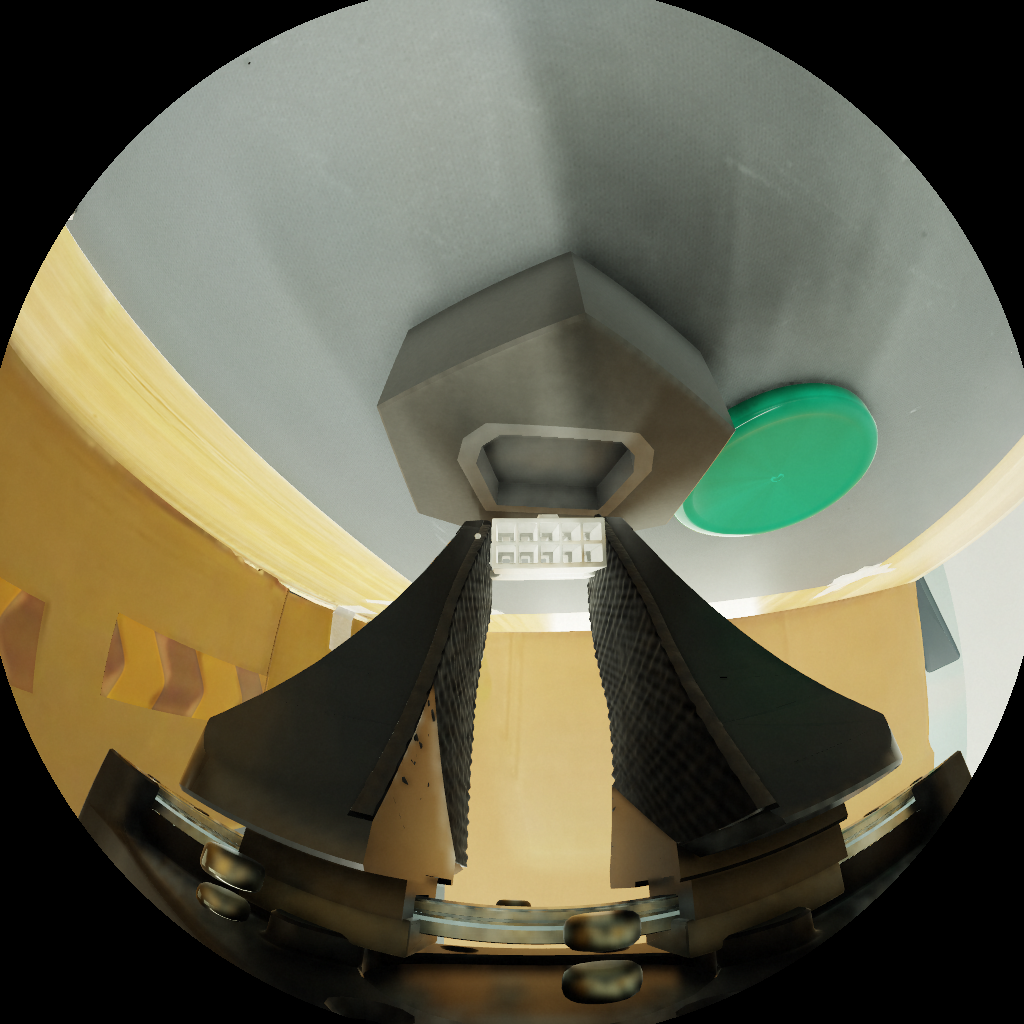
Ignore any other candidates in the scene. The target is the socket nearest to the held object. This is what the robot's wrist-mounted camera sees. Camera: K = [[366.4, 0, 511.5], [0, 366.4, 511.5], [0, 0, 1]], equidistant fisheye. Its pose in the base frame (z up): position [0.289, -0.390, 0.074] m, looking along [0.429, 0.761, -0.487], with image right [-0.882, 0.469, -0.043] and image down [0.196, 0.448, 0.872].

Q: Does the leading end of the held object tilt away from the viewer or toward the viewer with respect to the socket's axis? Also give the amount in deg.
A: toward, 15 degrees
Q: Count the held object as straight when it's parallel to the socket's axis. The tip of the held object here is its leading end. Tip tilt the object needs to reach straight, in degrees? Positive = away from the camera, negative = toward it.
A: +15°
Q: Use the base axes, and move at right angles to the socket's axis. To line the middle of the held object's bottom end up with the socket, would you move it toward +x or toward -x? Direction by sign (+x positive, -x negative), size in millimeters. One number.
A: -4.8
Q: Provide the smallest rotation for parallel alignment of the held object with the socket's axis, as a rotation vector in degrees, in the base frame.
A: [15, -5, 0]
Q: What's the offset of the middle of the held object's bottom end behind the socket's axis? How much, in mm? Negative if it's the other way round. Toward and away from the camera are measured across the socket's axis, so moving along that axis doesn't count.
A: 5.9
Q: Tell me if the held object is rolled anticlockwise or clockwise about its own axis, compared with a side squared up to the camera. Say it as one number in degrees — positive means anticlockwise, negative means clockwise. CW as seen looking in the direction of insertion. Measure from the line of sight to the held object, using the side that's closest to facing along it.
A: -6
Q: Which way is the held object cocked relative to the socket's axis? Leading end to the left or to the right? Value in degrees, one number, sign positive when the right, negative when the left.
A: -1
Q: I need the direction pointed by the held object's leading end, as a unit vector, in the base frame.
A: [-0.08, -0.25, -0.96]
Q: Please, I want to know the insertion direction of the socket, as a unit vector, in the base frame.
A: [0.00, 0.00, -1.00]
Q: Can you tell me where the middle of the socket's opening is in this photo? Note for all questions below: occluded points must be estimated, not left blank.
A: (554, 477)
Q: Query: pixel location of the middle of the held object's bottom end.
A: (543, 524)
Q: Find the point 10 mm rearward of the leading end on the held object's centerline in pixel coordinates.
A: (544, 569)
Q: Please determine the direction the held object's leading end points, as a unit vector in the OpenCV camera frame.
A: [-0.01, -0.97, 0.24]
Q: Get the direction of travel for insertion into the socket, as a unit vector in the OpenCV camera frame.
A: [0.04, -0.87, 0.49]
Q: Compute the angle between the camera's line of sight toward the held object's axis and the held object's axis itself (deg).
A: 78 degrees
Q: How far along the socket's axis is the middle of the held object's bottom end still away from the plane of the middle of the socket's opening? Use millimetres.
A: 8.8 mm
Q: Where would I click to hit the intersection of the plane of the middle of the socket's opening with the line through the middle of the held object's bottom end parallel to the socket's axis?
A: (543, 491)
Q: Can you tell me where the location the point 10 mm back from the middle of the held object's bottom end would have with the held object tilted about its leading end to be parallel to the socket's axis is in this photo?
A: (542, 566)
